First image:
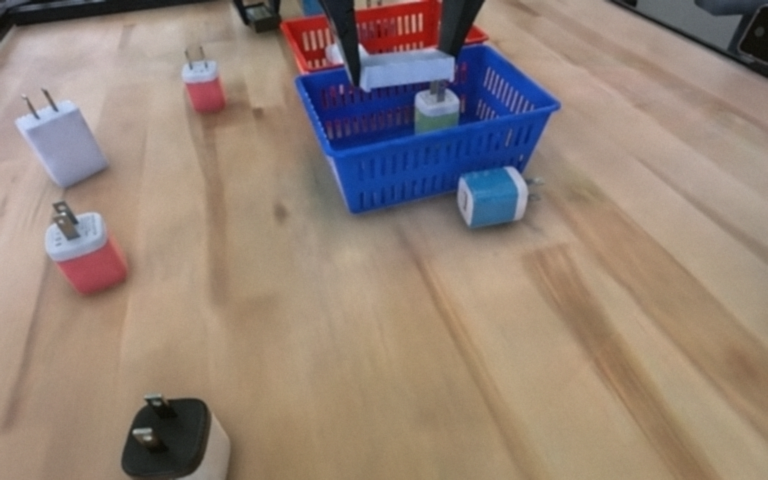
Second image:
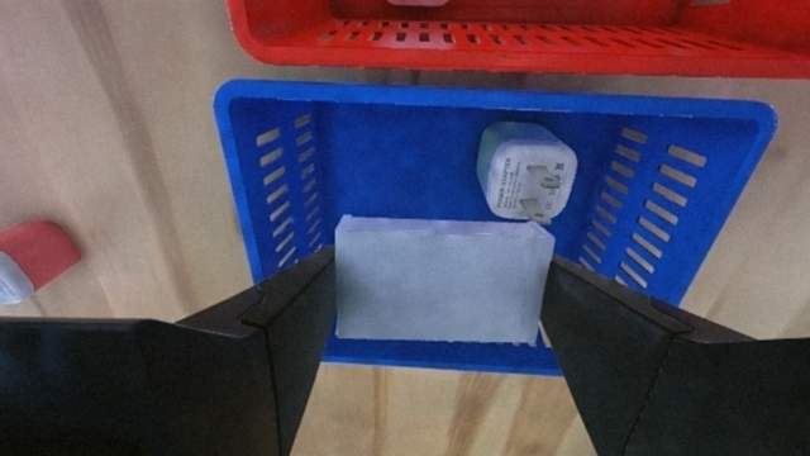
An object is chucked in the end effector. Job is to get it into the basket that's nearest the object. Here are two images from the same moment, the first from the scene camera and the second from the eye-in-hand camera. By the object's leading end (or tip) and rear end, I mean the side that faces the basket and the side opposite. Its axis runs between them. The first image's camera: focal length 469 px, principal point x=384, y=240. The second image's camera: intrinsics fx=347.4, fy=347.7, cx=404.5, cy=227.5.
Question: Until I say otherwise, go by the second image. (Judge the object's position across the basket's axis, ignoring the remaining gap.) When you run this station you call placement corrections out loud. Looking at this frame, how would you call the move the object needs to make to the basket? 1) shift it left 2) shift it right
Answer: 2

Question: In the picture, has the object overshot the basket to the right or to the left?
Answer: It has overshot to the left.

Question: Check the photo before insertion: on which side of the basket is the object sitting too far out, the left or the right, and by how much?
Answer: The left, 10.4 mm

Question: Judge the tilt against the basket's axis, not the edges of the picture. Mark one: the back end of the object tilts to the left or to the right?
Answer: right

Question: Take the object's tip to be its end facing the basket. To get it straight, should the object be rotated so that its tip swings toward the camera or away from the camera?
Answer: Toward the camera

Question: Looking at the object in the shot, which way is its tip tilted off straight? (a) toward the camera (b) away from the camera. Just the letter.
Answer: b

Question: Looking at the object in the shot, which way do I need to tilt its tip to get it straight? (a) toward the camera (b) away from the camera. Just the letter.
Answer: a

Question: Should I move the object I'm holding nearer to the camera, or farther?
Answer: I should move it farther.

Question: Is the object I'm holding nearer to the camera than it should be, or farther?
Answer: It's nearer than it should be.

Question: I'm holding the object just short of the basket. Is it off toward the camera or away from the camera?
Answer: It's off toward the camera.
